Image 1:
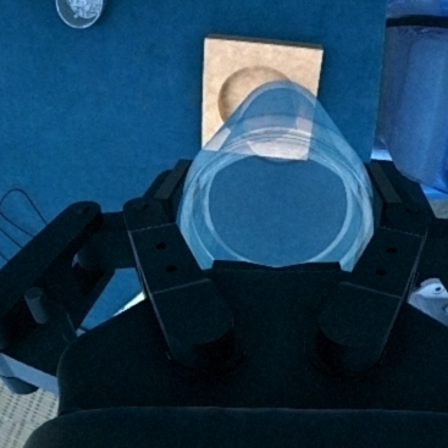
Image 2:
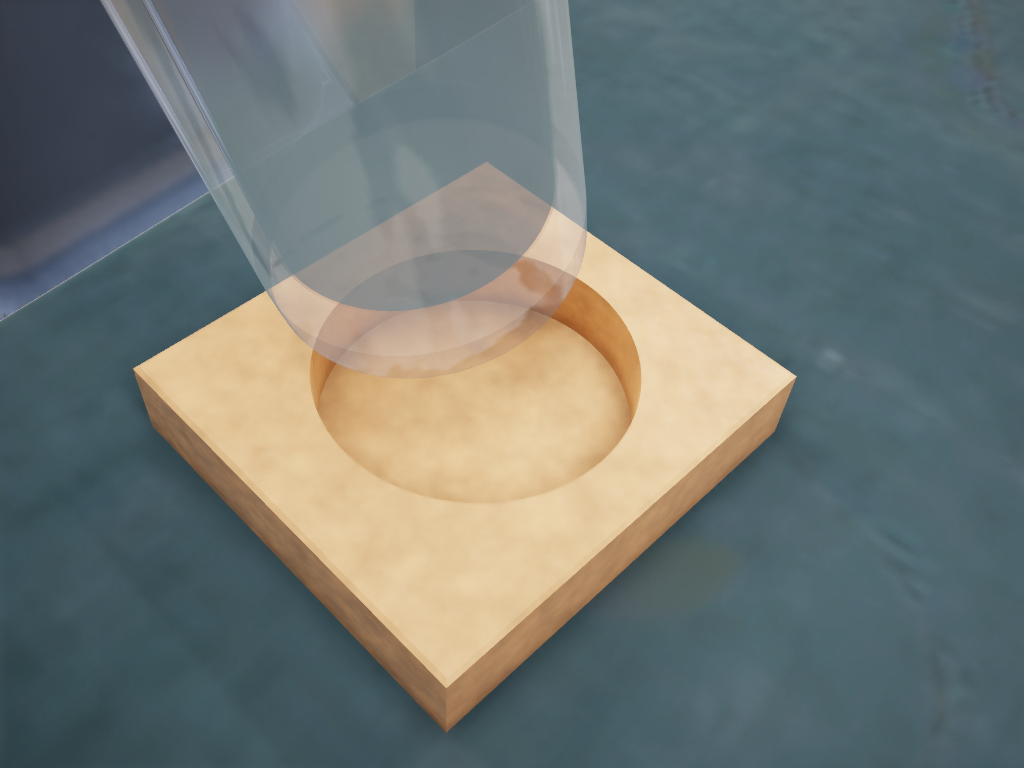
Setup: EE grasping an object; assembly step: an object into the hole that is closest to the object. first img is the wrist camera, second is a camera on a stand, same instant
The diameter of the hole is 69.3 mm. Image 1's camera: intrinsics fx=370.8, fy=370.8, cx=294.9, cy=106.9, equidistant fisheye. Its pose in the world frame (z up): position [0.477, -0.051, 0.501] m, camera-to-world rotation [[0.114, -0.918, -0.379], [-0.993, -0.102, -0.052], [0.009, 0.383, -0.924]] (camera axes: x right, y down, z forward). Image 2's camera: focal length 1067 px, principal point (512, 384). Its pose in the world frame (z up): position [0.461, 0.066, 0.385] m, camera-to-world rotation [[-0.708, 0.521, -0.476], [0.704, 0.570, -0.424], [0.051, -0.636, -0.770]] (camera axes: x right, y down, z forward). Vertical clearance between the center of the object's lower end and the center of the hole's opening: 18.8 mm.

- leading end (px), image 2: (426, 240)
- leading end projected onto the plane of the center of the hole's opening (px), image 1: (281, 112)
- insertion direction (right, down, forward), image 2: [-0.05, 0.64, 0.77]
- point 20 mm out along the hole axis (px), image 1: (256, 115)
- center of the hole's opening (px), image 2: (477, 364)
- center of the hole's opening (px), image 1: (258, 105)
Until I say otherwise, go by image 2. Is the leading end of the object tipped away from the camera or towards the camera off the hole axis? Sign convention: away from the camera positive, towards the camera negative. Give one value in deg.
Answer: +10
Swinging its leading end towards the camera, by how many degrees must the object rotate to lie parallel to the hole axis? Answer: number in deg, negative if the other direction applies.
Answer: +10
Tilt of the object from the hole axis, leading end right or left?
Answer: right
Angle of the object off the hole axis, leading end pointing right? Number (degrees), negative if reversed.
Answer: +10
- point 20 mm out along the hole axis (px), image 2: (479, 297)
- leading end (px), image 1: (281, 121)
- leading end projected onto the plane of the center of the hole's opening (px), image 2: (427, 303)
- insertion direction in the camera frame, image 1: [-0.01, -0.38, 0.92]
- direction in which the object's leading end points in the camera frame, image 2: [0.12, 0.49, 0.87]
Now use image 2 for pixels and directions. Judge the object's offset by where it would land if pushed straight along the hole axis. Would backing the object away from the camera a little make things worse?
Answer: Yes
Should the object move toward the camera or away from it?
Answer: toward
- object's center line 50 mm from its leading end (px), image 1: (280, 135)
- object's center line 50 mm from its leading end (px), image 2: (369, 58)
